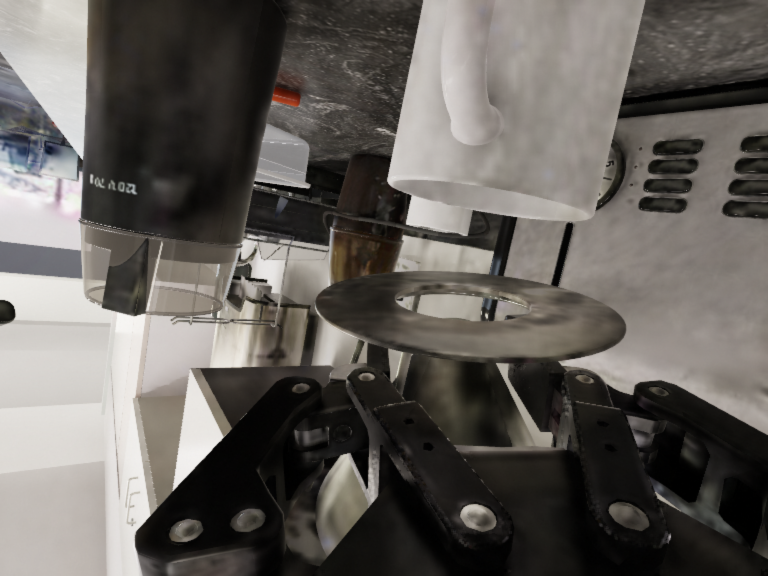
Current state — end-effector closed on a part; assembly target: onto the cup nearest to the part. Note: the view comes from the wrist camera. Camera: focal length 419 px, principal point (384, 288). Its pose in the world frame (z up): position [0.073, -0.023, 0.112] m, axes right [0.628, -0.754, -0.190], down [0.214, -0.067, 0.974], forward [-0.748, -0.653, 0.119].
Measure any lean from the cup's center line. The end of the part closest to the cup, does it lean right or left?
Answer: It leans left.

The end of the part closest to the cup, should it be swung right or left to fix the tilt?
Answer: It should be swung right.

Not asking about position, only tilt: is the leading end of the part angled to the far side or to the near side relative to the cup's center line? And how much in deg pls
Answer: 9 degrees to the near side

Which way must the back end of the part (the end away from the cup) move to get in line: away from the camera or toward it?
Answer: Toward it

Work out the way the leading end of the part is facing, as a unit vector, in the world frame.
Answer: [-0.01, 0.20, -0.98]

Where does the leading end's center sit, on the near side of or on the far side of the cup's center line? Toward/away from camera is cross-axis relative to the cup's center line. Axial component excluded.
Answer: Near side

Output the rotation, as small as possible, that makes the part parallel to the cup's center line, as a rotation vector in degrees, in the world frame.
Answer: [-11, -1, 0]

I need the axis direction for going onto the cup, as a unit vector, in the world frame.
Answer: [0.00, 0.00, -1.00]

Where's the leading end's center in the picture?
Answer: (461, 299)

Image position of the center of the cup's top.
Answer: (485, 202)

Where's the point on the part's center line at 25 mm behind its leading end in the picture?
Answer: (456, 366)

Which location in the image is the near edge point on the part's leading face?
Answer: (453, 354)

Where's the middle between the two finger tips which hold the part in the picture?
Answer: (446, 348)

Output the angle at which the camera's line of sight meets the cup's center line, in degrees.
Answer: 83

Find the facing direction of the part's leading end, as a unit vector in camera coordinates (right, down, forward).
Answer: [0.03, -0.97, -0.24]

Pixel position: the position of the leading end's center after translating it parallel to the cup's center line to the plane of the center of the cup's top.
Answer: (484, 193)

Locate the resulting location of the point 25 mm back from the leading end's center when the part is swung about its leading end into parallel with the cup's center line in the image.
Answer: (446, 368)

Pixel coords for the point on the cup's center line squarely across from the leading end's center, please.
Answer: (464, 293)
